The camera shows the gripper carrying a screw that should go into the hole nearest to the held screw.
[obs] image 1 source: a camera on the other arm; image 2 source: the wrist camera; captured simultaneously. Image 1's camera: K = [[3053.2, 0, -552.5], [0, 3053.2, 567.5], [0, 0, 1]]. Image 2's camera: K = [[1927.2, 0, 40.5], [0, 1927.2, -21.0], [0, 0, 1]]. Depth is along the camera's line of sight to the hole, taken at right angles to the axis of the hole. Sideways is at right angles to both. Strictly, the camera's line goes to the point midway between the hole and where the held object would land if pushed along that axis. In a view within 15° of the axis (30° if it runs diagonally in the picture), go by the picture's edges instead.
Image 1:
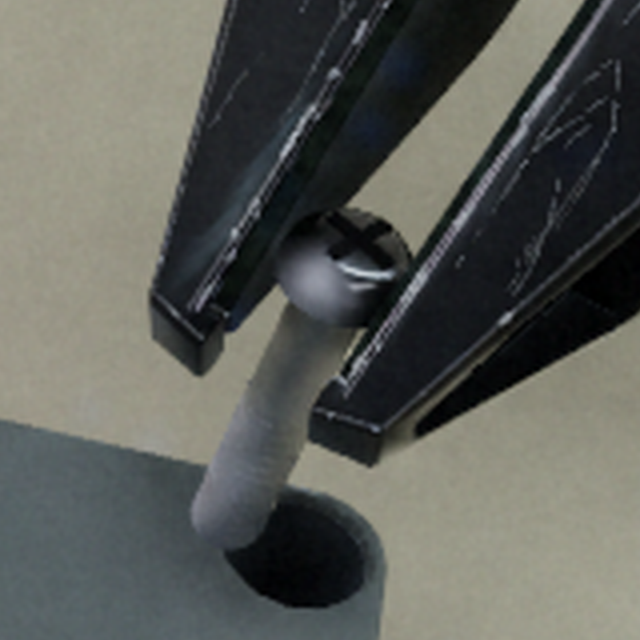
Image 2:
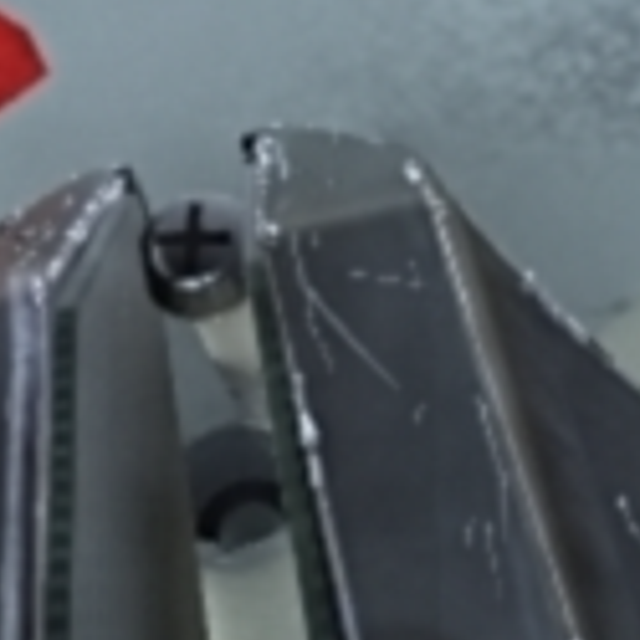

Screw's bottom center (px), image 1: (222, 527)
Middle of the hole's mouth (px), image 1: (297, 549)
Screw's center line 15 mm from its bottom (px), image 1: (304, 355)
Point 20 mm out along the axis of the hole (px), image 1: (391, 315)
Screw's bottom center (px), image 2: (273, 403)
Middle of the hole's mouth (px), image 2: (233, 483)
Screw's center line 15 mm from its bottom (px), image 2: (226, 307)
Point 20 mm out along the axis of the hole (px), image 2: (180, 345)
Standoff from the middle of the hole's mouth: 2 mm
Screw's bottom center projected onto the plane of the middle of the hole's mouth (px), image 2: (278, 419)
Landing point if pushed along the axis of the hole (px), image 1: (212, 554)
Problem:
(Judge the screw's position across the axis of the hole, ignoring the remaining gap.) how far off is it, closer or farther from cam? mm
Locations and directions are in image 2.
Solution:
farther, 3 mm
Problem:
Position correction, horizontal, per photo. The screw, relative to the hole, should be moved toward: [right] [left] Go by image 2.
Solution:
Left
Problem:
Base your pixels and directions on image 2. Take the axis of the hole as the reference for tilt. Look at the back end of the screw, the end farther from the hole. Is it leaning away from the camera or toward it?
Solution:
Toward it
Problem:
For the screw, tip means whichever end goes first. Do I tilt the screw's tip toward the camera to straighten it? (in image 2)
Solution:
Yes.
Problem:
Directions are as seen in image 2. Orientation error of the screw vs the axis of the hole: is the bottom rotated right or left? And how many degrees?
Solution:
3° right
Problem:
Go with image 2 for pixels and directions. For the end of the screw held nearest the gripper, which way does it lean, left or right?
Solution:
left
